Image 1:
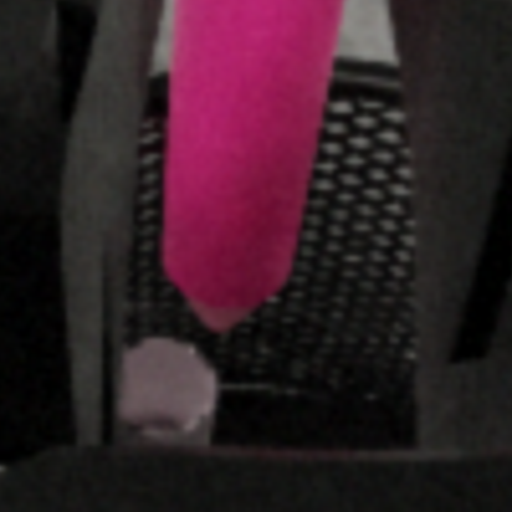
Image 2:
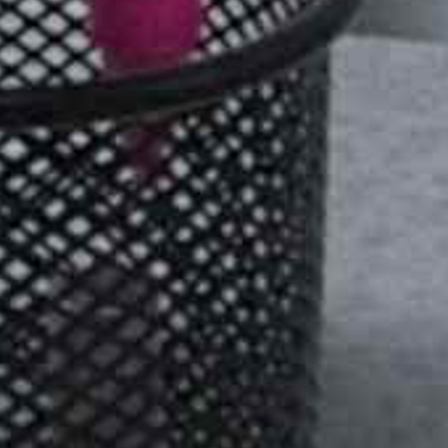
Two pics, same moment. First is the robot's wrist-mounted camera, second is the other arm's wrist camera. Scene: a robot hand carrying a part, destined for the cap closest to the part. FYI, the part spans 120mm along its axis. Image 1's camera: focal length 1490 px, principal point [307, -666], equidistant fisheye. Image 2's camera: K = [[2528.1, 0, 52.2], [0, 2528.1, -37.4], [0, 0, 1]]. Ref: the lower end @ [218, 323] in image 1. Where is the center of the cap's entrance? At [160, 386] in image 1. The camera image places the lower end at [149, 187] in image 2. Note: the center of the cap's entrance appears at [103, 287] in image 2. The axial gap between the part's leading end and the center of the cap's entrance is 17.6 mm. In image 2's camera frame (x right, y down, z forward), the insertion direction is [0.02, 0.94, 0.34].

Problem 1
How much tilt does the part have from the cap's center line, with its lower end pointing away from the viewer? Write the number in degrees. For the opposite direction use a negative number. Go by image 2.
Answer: 0

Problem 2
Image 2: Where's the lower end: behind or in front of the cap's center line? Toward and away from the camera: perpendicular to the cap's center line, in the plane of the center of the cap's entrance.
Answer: in front

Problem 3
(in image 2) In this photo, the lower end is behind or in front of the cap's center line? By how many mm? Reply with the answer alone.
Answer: 4.2 mm in front
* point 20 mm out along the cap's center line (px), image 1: [164, 335]
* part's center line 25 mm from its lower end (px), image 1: [228, 246]
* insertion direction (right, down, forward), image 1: [-0.10, 0.87, 0.48]
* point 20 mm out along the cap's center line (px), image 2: [101, 160]
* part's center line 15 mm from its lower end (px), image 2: [146, 88]
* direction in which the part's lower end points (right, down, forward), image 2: [0.03, 0.94, 0.33]
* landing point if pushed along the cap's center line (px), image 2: [150, 300]
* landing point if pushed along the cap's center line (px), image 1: [211, 368]
